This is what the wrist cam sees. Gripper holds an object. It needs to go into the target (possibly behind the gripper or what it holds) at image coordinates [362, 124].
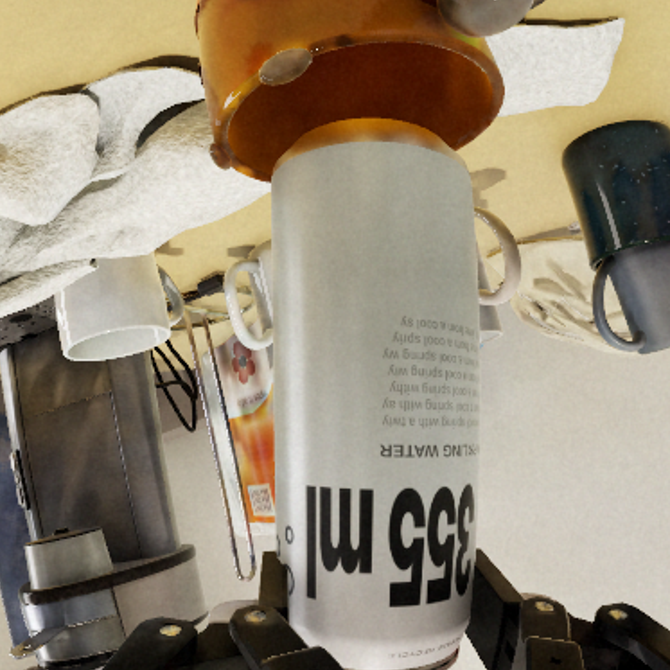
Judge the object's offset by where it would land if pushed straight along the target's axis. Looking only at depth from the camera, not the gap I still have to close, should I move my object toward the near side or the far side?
Toward the near side.
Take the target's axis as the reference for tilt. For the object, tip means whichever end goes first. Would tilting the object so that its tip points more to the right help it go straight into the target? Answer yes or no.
no
